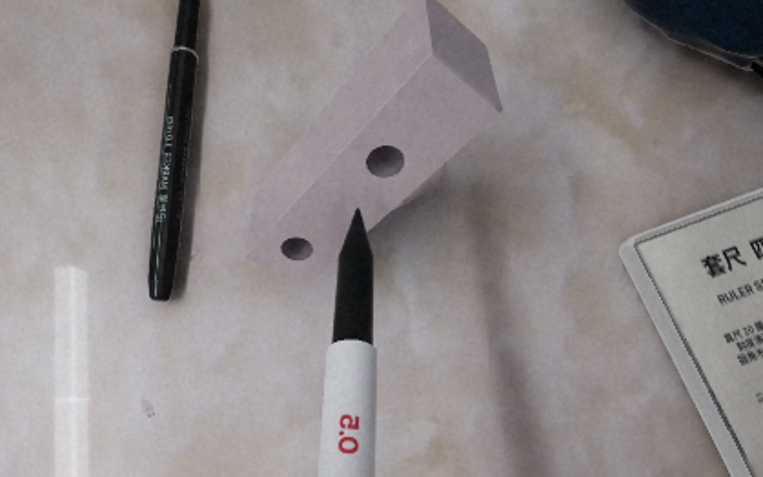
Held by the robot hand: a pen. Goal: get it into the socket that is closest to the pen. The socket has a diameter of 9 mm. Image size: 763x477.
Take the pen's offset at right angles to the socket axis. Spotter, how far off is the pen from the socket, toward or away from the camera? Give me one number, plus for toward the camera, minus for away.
-7 mm

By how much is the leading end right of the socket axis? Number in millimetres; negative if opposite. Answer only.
-7

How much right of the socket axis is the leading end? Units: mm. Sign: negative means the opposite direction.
-7

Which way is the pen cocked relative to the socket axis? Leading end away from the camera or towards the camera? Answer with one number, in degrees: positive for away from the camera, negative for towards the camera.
-4

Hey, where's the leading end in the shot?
[358, 207]

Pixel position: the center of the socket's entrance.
[385, 162]

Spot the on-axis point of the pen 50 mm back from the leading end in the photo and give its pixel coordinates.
[350, 398]

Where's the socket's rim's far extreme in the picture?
[385, 177]

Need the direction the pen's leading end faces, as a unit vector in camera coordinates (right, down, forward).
[0.06, -0.85, 0.53]

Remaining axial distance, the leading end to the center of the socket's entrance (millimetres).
8 mm

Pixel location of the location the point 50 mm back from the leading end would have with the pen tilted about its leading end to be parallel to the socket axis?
[357, 389]

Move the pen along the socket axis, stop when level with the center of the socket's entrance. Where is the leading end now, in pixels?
[358, 186]

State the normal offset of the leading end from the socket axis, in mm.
9 mm
